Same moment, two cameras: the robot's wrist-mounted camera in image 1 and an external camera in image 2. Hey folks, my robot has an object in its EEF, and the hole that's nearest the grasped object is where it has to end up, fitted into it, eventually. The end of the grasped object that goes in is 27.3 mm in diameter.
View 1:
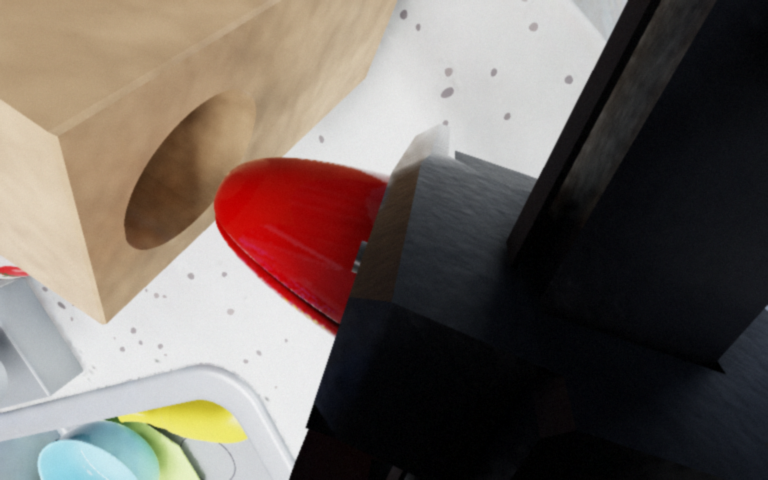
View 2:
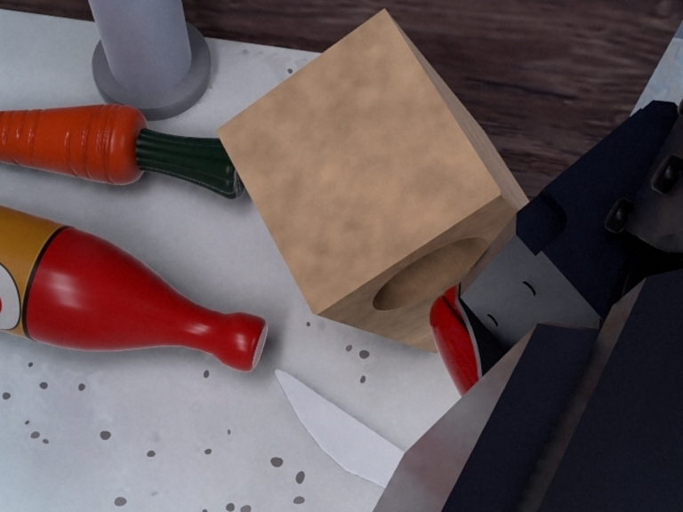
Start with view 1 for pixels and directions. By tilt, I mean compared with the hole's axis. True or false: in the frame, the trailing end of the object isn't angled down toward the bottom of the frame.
True

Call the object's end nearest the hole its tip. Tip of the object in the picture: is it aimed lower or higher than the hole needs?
lower

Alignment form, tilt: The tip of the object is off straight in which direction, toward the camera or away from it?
The tip is off straight by 6° away from the camera.
